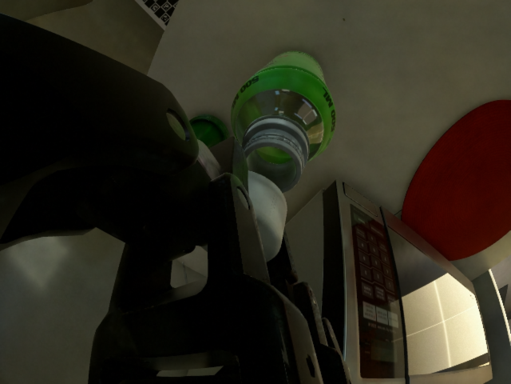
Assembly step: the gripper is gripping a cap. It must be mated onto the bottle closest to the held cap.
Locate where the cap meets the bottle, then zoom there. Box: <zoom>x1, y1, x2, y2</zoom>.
<zoom>180, 90, 350, 260</zoom>
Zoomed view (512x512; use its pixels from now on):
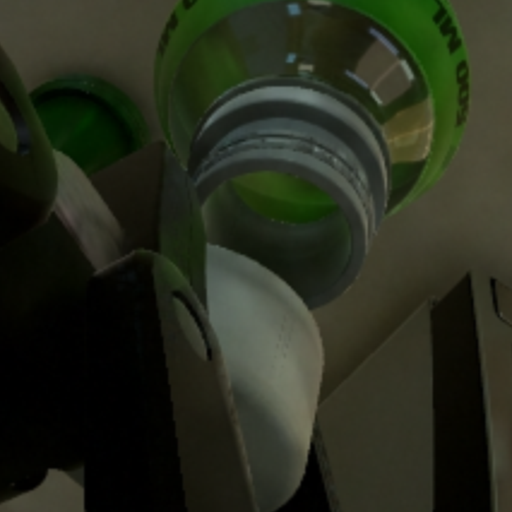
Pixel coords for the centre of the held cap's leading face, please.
[198, 341]
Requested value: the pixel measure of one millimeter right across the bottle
7.5
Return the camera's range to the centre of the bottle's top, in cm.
9.3 cm
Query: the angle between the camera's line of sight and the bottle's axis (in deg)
34
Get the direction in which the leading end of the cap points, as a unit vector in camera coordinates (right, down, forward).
[0.21, -0.63, 0.75]
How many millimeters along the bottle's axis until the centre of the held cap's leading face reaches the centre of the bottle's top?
18 mm
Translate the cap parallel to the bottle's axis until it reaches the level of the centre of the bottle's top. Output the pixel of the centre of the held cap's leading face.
[228, 255]
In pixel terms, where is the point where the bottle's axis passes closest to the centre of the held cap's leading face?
[249, 327]
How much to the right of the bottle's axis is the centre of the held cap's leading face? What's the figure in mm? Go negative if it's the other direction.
-5
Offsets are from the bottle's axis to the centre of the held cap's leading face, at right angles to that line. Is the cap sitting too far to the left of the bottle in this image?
Yes
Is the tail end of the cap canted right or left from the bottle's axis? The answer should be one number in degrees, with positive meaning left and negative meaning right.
0
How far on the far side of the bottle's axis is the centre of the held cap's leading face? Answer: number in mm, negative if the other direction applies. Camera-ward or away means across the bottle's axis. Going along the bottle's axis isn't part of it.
+4
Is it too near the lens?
No
